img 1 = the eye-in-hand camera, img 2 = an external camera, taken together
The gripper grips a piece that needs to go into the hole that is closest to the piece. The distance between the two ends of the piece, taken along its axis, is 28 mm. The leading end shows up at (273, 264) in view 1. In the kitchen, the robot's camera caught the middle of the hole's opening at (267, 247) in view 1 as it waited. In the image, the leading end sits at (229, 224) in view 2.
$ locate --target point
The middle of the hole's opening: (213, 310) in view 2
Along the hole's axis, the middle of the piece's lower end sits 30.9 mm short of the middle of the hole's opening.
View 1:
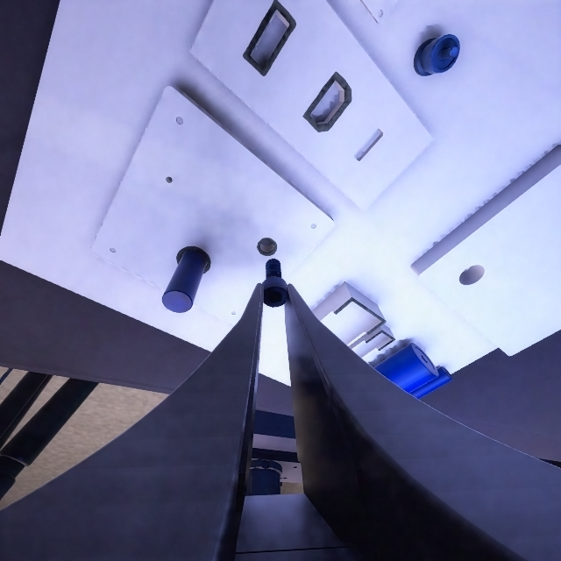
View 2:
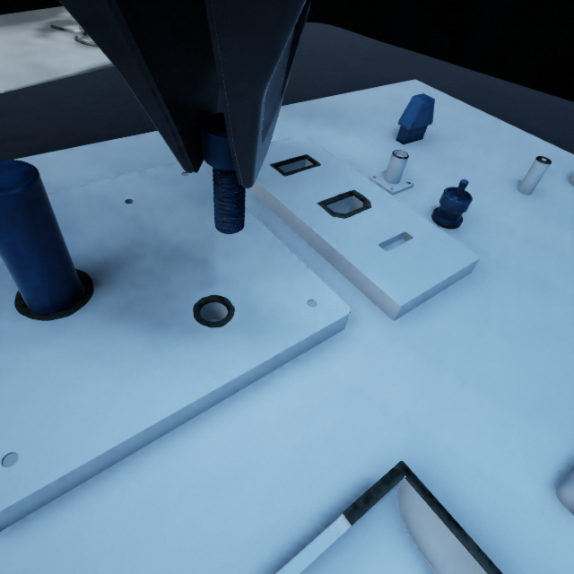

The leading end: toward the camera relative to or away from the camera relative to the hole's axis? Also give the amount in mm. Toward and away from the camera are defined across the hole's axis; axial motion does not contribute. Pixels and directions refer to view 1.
Toward, 5.8 mm
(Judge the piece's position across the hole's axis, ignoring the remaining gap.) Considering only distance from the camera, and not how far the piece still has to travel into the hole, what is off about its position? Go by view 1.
It is too close to the camera
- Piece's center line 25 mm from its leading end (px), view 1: (274, 293)
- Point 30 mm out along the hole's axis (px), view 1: (267, 272)
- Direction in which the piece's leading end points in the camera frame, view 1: [-0.05, -0.59, 0.81]
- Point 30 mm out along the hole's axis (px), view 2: (211, 237)
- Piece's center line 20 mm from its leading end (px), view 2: (229, 157)
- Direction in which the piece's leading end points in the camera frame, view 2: [-0.10, 0.68, 0.73]
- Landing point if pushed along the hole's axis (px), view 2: (229, 300)
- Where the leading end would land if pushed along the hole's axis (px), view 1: (271, 238)
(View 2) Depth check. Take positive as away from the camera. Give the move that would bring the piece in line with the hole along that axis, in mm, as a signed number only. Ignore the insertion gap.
-4.4
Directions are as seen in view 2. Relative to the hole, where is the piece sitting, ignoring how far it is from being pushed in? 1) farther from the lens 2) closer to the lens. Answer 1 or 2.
1
